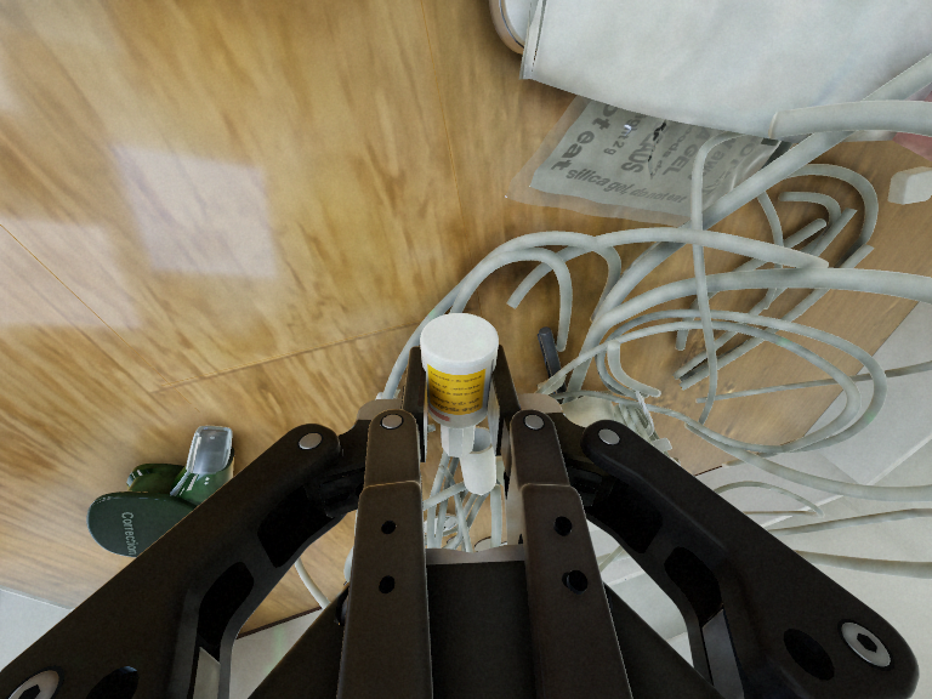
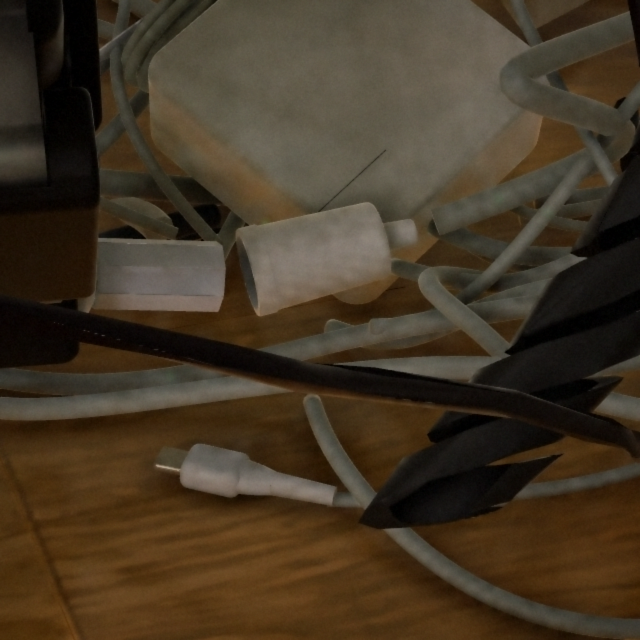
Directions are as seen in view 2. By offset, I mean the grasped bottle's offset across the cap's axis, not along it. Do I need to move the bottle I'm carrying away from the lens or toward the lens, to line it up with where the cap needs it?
I need to move it away from the lens.
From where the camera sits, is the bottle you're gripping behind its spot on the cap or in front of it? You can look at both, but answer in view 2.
In front
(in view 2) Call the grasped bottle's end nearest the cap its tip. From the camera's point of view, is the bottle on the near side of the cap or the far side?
The near side.
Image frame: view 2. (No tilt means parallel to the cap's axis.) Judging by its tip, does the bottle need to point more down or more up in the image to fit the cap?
up
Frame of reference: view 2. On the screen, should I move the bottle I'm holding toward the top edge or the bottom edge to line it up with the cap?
bottom
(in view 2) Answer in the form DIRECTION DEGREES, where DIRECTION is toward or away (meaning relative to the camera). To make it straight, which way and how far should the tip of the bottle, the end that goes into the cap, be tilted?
toward 7
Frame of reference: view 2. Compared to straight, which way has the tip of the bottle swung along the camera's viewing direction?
Away from the camera
